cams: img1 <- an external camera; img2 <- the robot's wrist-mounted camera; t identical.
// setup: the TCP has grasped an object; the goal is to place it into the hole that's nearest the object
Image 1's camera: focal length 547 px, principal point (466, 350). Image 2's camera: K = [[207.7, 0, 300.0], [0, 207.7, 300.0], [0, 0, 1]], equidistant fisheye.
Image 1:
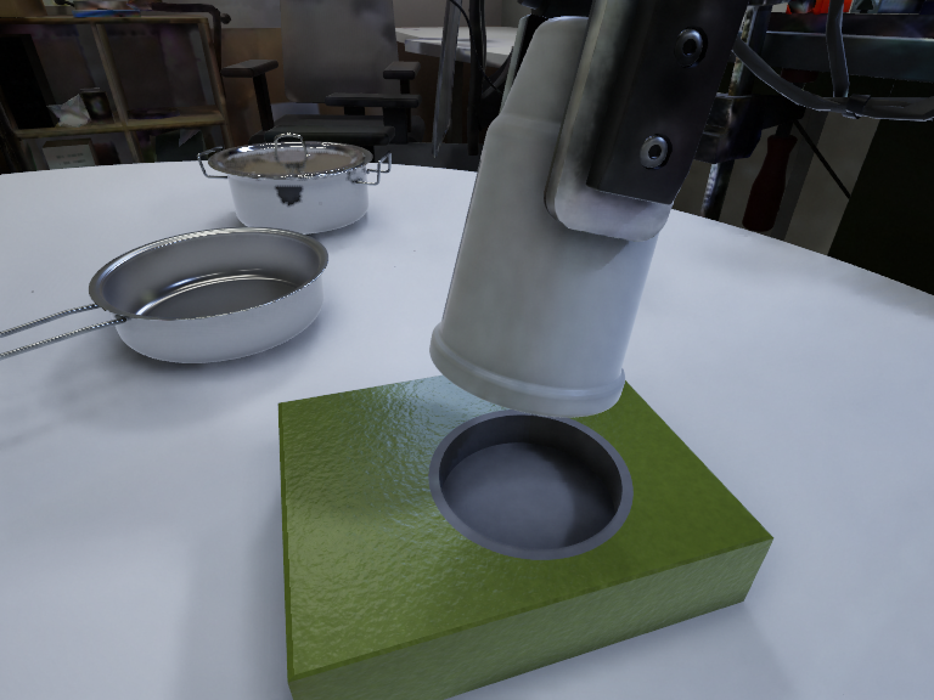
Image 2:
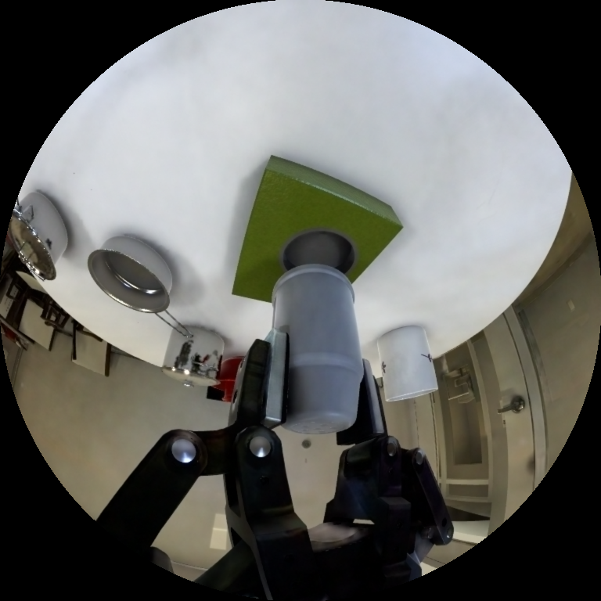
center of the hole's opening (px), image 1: (529, 472)
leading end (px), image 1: (523, 369)
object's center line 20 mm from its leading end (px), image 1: (544, 289)
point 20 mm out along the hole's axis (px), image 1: (535, 413)
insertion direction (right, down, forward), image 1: [-0.01, 0.84, 0.54]
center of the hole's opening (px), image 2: (319, 259)
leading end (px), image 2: (313, 297)
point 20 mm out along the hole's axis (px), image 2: (321, 283)
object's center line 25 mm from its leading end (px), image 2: (314, 331)
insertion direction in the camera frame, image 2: [0.00, -0.83, 0.56]
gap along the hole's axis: 30.3 mm
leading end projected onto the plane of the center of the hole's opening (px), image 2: (311, 259)
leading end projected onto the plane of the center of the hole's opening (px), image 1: (515, 461)

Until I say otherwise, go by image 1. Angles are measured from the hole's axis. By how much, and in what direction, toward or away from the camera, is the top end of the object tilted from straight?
11° away from the camera

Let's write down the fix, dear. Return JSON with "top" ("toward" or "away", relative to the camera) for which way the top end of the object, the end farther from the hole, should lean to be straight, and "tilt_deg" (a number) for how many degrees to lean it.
{"top": "toward", "tilt_deg": 11}

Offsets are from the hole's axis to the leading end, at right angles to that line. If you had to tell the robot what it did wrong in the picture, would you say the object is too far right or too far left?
I'd say it's too far left.

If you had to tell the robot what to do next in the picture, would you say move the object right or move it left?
I'd say move it right.

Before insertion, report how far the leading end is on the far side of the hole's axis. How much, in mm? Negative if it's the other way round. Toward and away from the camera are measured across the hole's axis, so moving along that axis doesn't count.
3.5

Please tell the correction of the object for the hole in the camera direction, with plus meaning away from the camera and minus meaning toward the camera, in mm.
-3.5 mm
